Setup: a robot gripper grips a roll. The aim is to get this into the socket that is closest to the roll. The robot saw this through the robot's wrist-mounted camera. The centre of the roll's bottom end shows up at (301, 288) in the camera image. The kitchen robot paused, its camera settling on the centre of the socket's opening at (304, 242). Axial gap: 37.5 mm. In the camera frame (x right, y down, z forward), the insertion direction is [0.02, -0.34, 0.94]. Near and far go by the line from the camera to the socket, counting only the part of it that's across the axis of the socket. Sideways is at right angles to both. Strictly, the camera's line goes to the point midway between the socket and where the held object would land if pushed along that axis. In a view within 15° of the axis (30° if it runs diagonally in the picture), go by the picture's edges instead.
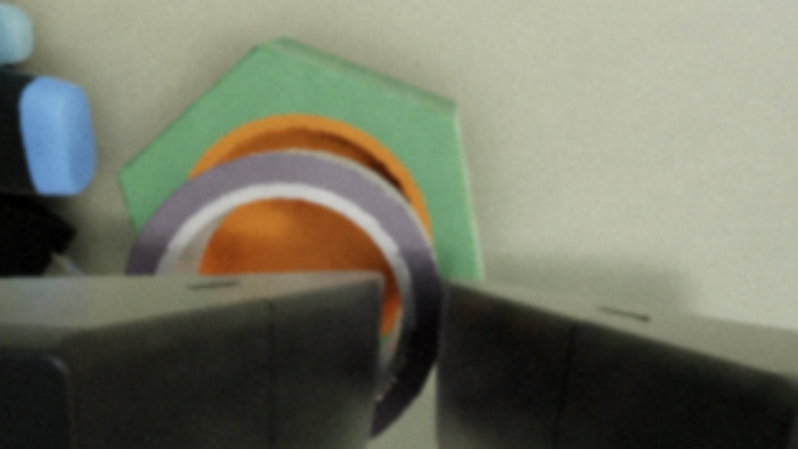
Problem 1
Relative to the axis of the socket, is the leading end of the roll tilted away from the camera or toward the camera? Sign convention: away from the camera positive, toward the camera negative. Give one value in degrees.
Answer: 11
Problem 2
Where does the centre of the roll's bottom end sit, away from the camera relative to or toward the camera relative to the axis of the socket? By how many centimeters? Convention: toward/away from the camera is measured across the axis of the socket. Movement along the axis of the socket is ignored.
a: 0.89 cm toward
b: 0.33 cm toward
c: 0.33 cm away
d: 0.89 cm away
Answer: a
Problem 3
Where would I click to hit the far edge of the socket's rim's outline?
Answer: (251, 330)
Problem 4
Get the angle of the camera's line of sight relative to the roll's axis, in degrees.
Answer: 13 degrees
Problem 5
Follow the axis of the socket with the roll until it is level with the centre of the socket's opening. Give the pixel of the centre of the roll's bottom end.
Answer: (344, 211)
